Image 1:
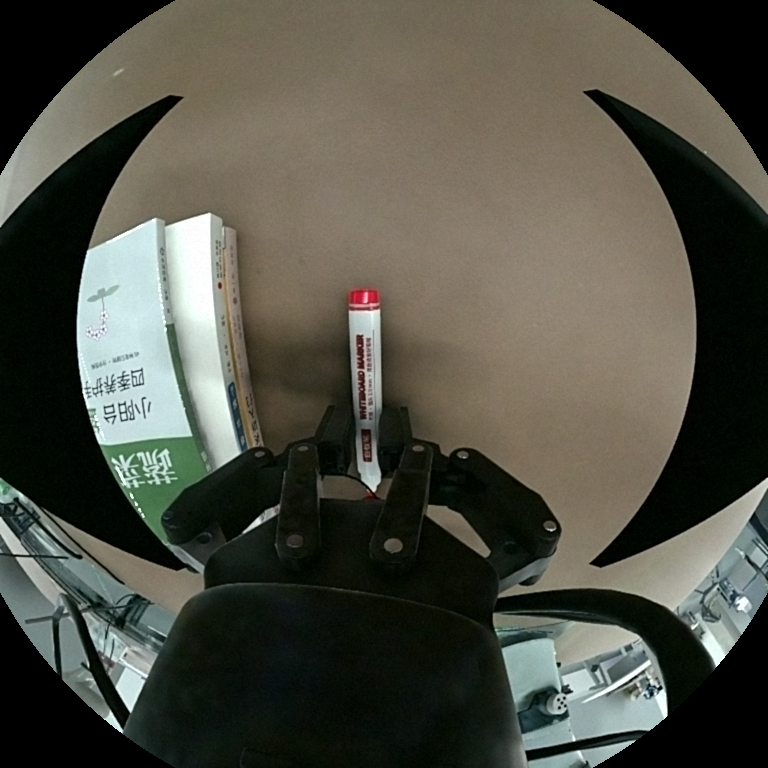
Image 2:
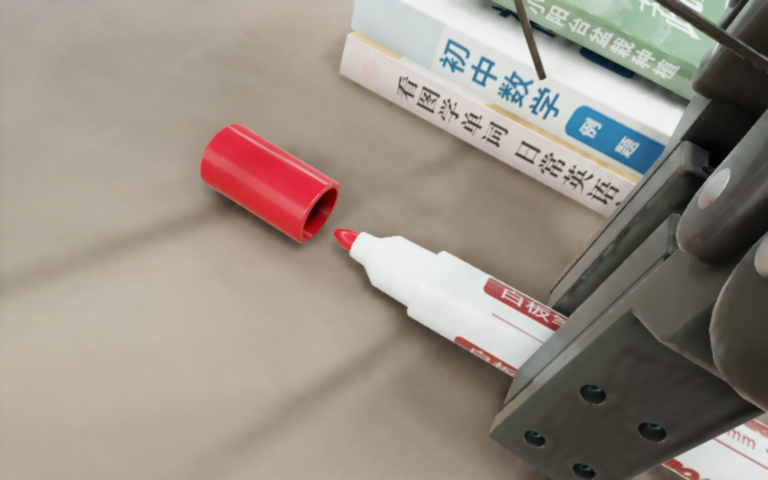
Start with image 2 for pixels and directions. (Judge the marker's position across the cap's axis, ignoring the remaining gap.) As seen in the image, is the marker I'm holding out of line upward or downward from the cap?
downward

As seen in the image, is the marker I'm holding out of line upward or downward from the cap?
downward

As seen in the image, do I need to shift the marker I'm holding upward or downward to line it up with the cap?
upward

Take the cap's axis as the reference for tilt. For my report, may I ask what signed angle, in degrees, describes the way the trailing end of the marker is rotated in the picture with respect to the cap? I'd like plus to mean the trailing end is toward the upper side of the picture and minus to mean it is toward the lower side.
+2.3°

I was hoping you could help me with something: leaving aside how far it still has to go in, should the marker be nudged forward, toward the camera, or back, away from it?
forward

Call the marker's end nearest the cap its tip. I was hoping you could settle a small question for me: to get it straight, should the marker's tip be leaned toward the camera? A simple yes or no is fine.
Yes
